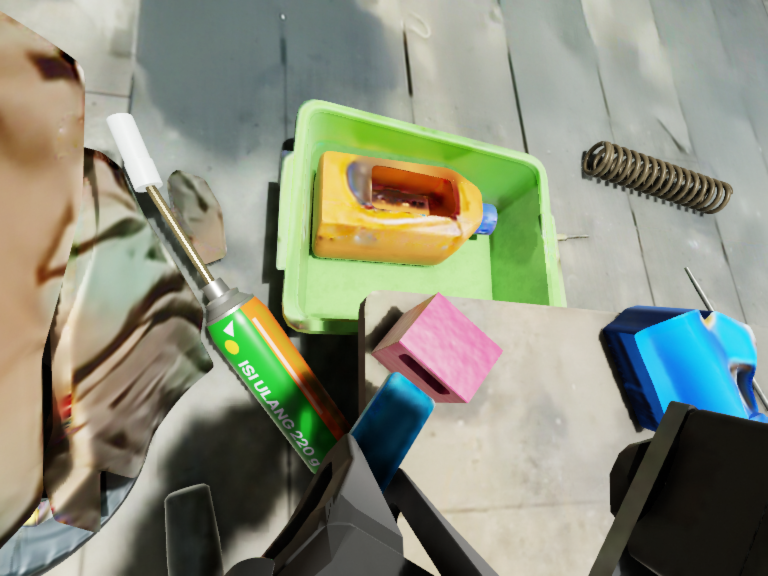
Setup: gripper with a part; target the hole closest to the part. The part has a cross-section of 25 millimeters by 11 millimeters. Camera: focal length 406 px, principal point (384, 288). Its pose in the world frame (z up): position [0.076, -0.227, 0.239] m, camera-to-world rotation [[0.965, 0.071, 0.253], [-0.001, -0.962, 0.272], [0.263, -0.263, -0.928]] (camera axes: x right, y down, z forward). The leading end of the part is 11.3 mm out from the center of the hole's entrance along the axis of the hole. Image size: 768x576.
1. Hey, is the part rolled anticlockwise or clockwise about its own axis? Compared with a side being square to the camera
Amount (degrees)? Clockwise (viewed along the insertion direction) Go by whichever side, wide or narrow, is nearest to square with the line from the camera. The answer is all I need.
15.9° clockwise
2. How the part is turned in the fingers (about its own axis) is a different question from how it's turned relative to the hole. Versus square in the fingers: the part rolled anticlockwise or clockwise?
Anticlockwise
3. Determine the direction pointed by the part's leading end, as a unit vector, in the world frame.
[0.59, 0.81, -0.03]
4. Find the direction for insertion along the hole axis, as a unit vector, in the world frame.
[0.64, 0.77, 0.00]
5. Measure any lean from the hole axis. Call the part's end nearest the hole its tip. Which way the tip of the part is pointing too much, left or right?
It points too much to the left.
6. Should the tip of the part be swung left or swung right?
It should be swung right.
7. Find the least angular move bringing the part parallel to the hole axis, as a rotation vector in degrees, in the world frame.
[1, -1, -4]
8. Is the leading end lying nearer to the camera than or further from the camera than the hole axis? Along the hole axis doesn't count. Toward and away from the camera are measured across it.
Nearer
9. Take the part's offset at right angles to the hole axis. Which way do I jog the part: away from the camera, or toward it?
away
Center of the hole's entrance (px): (423, 374)
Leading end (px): (413, 386)
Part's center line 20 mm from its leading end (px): (390, 423)
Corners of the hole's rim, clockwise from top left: (396, 356), (406, 352), (452, 394), (439, 394)
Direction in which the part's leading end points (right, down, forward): [0.56, -0.73, 0.40]
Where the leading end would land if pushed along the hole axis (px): (427, 367)
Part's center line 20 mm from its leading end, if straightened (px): (387, 421)
